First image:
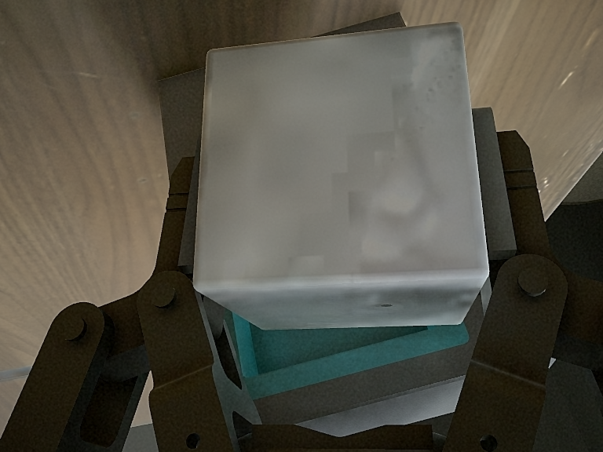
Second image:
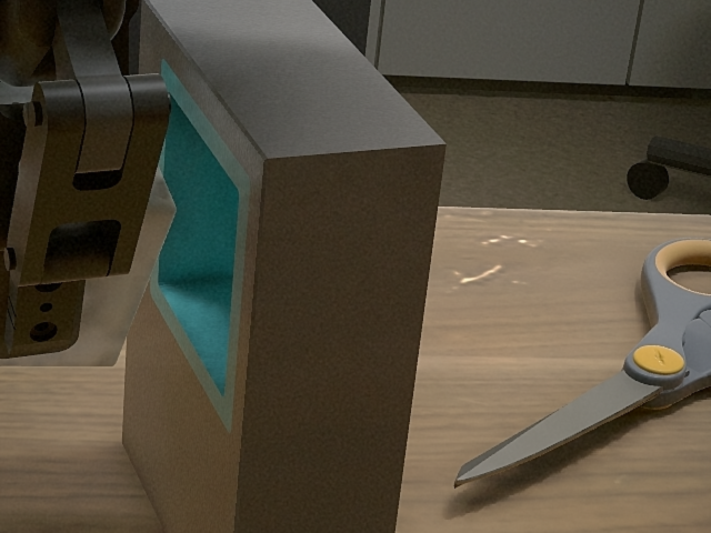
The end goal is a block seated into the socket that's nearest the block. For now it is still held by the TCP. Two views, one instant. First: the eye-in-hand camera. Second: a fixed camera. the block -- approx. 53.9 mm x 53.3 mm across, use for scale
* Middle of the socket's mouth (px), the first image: (318, 265)
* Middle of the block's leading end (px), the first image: (355, 232)
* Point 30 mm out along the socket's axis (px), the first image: (302, 216)
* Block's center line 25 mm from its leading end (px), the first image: (346, 201)
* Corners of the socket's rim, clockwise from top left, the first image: (215, 213), (382, 167), (440, 326), (243, 378)
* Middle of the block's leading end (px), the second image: (118, 218)
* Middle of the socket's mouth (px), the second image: (195, 241)
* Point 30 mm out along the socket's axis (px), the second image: (77, 253)
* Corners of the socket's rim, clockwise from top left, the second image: (168, 89), (239, 191), (223, 399), (157, 284)
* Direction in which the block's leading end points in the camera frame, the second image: [0.87, 0.03, 0.49]
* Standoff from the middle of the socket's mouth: 16 mm
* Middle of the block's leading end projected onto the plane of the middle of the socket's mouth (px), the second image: (180, 212)
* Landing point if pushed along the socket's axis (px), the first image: (359, 258)
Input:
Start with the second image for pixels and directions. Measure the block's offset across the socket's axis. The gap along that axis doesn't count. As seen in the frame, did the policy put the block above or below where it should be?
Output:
Above
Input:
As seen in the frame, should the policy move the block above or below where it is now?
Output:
Below
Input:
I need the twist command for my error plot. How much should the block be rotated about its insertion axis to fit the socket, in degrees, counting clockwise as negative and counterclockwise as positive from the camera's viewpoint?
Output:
14.2°
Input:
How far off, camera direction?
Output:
10 mm too far from the camera.
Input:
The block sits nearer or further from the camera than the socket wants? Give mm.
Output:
Further, 10 mm.
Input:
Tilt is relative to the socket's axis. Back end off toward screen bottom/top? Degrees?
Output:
Toward screen top, 7.3°
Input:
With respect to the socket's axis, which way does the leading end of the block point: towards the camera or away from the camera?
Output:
Away
